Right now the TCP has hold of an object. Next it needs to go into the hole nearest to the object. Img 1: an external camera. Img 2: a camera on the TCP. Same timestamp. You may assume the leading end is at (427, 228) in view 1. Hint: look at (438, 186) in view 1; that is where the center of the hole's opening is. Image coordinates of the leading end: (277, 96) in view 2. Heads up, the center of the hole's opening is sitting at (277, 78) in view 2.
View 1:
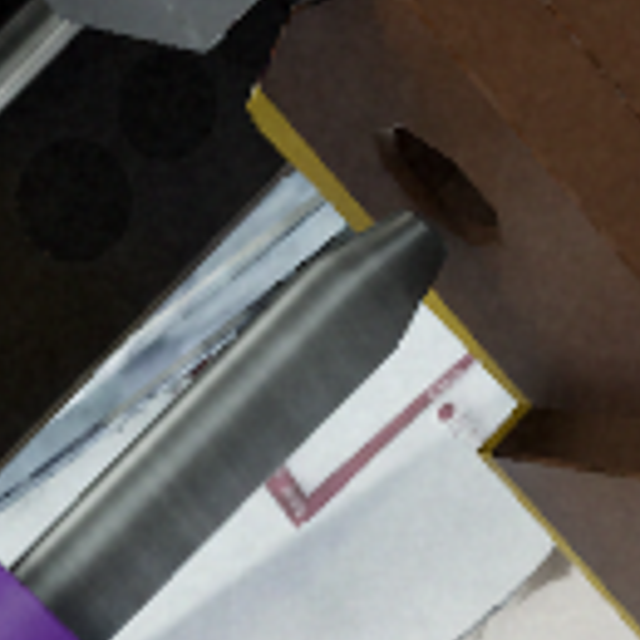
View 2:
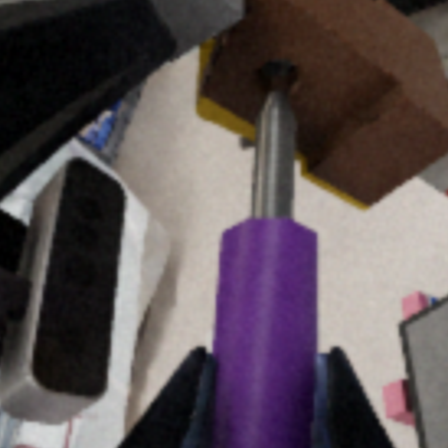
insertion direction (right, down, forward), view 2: [-0.10, -0.69, 0.72]
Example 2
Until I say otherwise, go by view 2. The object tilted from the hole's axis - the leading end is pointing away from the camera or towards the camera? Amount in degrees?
7° towards
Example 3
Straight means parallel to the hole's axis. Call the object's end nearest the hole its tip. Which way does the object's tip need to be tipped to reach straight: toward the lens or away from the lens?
Away from the lens, by 7°.
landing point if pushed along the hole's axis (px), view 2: (277, 92)
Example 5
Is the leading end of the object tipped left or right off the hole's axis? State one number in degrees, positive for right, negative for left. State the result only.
5
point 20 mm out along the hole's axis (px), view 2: (283, 159)
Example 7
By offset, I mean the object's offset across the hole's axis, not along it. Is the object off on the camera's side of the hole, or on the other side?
the other side
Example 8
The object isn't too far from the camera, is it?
Yes, it is.
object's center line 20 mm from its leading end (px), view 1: (176, 485)
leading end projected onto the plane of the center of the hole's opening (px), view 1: (440, 214)
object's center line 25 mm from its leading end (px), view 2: (271, 214)
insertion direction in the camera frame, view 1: [0.68, -0.72, 0.13]
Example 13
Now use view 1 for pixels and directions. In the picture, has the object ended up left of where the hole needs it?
No
